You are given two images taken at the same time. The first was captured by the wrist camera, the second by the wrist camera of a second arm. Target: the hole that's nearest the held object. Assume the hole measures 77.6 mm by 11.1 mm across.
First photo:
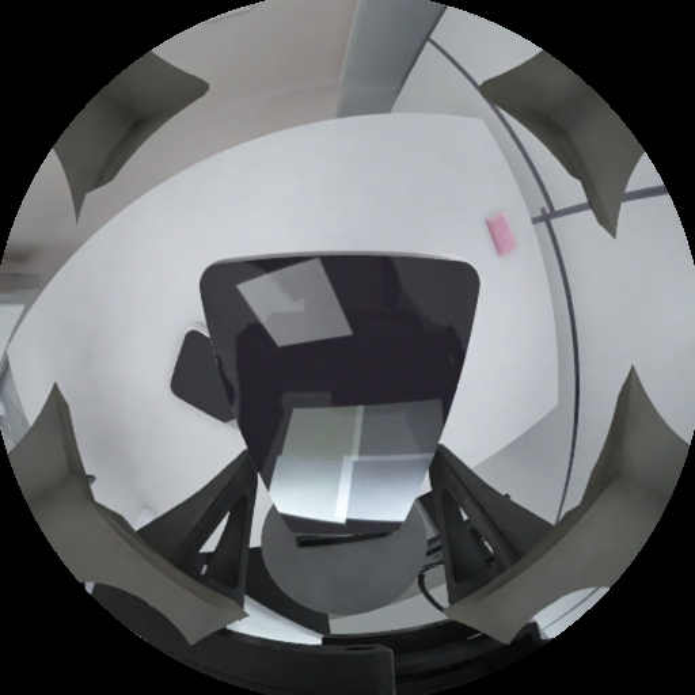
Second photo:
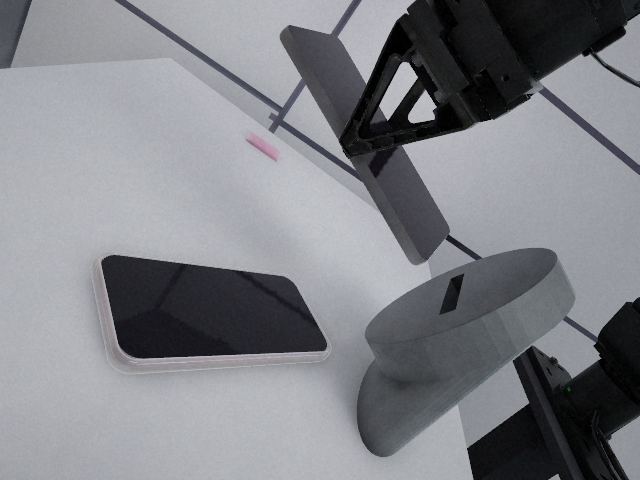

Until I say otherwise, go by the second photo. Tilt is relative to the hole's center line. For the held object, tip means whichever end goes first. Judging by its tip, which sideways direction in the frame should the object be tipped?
Left

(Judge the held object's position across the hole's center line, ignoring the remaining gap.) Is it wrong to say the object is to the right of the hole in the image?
No
